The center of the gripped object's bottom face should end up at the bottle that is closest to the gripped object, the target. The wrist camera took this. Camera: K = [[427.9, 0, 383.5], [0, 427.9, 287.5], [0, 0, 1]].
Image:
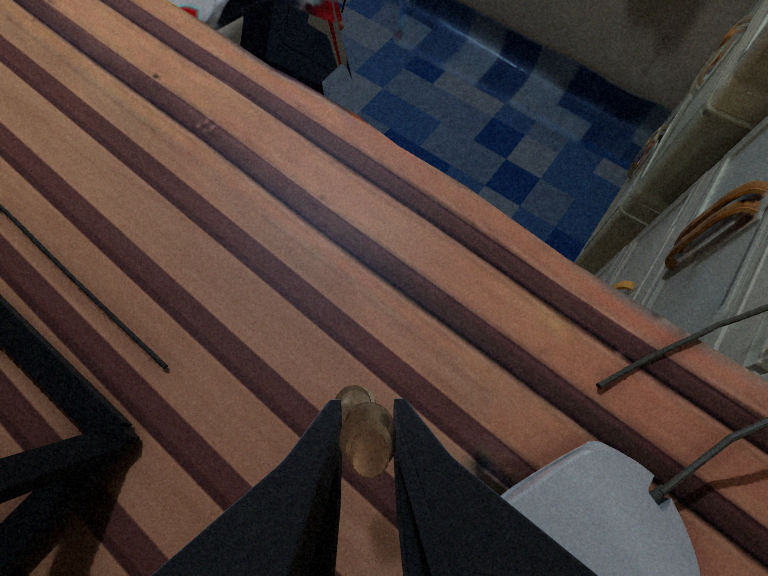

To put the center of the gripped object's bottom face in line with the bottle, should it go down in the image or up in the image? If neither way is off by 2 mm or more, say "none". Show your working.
Lower end at [368, 428], bottle at [353, 403]
Gap along the axis ≈ 9.8 mm
Pushed straight on, it lands at [369, 431]
Its miss has a component of 28.1 px down in the image
Scale that way ≈ 3.58 px/mm
Offset = 28.1 / 3.58 = 7.8 mm
Final answer: up
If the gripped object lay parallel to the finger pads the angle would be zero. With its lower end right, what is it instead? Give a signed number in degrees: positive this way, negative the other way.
0
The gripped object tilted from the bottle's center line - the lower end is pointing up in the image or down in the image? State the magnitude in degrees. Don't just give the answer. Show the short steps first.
Lower end at [368, 428]
20 mm back along its center line: [368, 447]
If it were straight, that would be at [366, 422]
The difference has a component of 25.7 px down in the image
At about 4.77 px/mm, that's 25.7 / 4.77 = 5.4 mm
Its top leans asin(5.4 / 20) = 16° that way, so its lower end points up in the image
Final answer: up, 16°
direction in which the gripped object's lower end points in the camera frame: [-0.04, 0.11, 0.99]
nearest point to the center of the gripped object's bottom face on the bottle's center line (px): [351, 398]
